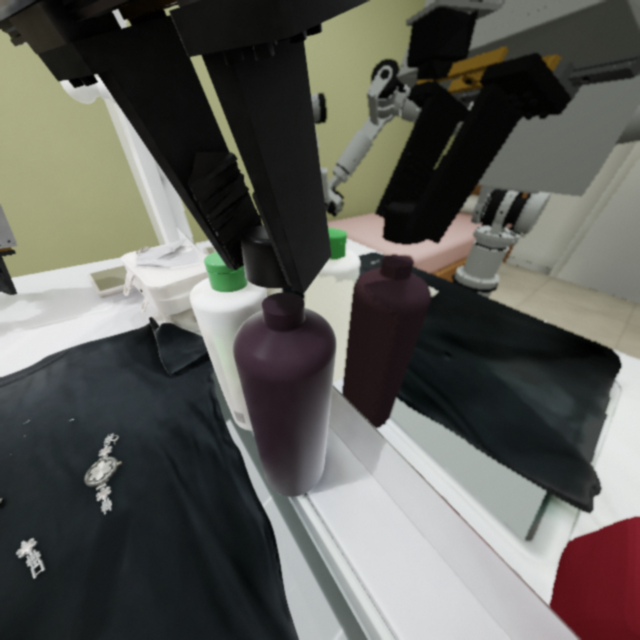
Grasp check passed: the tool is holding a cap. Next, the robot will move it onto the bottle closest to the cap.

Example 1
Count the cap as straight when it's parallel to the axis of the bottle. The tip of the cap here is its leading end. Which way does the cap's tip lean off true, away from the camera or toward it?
Toward
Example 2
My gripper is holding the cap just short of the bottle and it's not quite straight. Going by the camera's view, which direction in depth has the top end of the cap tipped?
Away from the camera
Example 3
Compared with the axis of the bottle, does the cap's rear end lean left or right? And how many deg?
Right, 2°
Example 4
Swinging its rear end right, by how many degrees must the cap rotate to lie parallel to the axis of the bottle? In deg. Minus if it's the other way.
-2
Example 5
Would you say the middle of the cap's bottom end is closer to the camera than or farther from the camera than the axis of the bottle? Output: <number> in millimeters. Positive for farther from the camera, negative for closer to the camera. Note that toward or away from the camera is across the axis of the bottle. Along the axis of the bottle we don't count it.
-0.2
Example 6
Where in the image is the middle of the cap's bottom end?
(277, 275)
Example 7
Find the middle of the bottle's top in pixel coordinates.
(283, 303)
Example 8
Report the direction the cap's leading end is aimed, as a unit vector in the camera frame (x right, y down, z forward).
[-0.05, 0.83, 0.56]
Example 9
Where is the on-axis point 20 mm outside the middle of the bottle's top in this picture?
(280, 272)
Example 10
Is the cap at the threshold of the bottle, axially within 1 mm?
No
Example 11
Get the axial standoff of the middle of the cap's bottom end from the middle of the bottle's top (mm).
18.9 mm
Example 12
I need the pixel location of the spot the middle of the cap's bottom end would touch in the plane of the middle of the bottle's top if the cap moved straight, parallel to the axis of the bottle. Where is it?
(279, 303)
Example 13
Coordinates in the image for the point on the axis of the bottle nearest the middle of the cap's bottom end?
(281, 274)
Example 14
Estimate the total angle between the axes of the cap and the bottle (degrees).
4°
